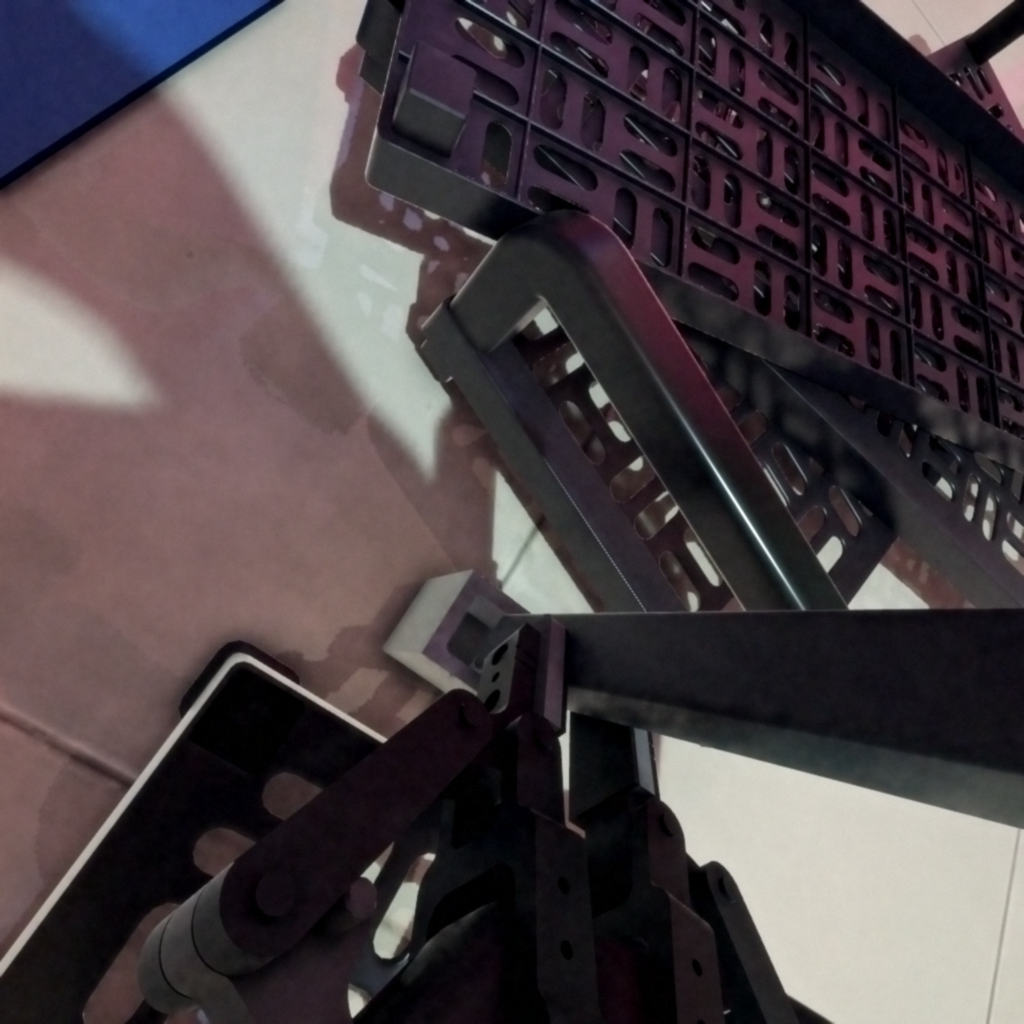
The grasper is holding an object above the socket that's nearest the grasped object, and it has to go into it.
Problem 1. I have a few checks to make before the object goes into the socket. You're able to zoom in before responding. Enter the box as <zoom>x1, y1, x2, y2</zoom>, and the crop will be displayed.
<zoom>380, 480, 660, 760</zoom>
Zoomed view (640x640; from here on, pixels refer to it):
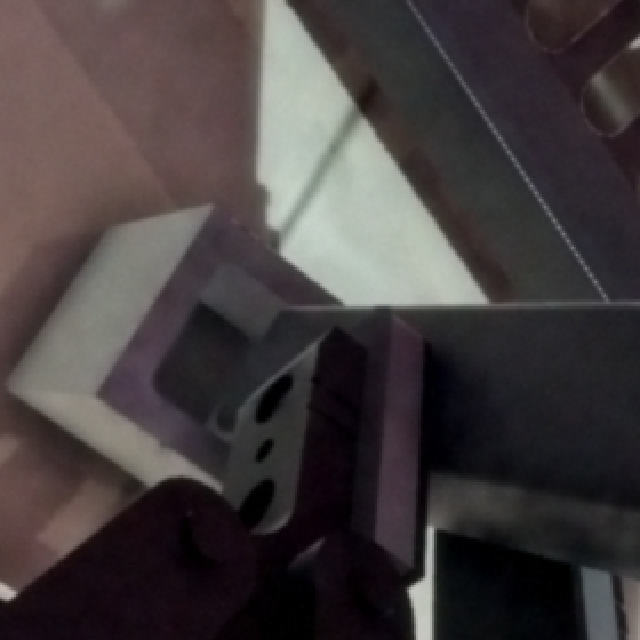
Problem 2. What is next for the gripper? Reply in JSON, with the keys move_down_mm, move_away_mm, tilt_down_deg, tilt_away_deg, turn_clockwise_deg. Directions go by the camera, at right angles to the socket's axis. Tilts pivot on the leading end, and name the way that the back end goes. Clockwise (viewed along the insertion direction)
{"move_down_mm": -5.2, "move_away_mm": -8.8, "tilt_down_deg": -1, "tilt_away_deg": 1, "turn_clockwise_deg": 0}
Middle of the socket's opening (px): [244, 361]
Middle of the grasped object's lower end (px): [302, 400]
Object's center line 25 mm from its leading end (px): [383, 411]
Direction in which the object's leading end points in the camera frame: [-0.43, 0.15, 0.89]
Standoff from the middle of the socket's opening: 2.3 mm
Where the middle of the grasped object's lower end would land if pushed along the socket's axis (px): [295, 400]
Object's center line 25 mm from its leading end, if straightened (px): [384, 407]
